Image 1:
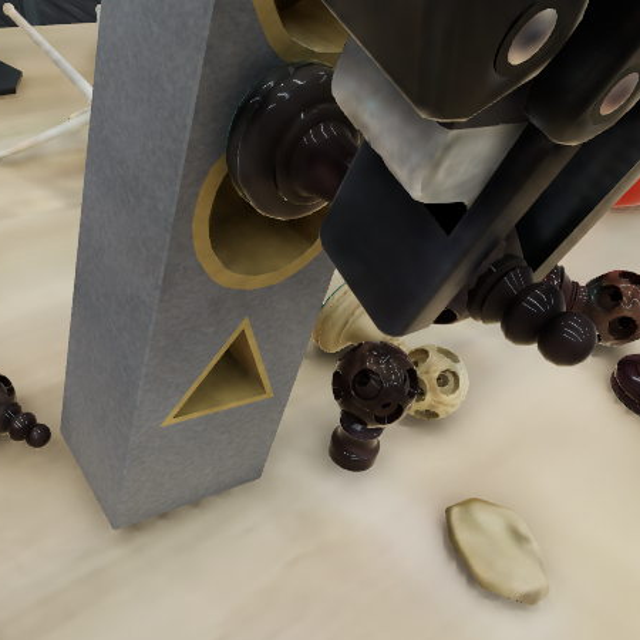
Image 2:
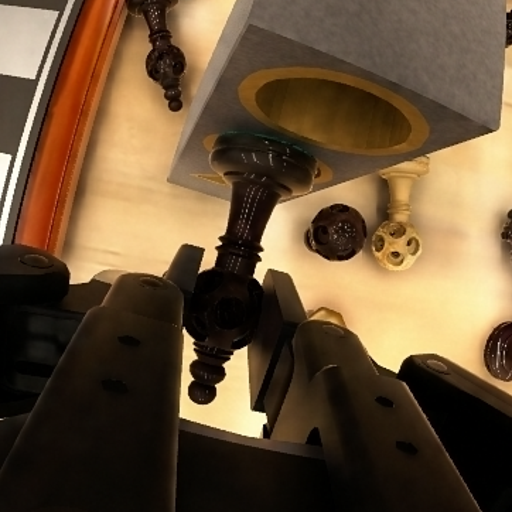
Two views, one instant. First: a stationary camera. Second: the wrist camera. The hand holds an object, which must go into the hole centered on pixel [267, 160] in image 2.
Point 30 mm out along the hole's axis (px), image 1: (370,287)
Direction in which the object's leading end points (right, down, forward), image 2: [0.27, -0.95, 0.16]
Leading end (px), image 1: (287,133)
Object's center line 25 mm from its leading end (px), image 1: (372,198)
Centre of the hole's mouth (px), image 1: (277,208)
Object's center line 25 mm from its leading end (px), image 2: (241,243)
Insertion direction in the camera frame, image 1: [-0.56, -0.60, 0.58]
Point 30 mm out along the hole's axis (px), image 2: (241,258)
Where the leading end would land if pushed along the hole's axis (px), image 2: (269,143)
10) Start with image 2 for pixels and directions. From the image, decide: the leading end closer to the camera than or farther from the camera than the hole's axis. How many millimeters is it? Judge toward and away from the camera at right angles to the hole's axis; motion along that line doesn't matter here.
17.2 mm closer
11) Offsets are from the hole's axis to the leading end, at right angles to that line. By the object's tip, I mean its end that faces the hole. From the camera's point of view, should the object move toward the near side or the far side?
Toward the far side.
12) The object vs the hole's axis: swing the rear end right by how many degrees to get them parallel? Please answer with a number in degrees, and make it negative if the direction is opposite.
0
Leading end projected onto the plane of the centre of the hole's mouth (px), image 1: (281,129)
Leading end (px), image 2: (267,150)
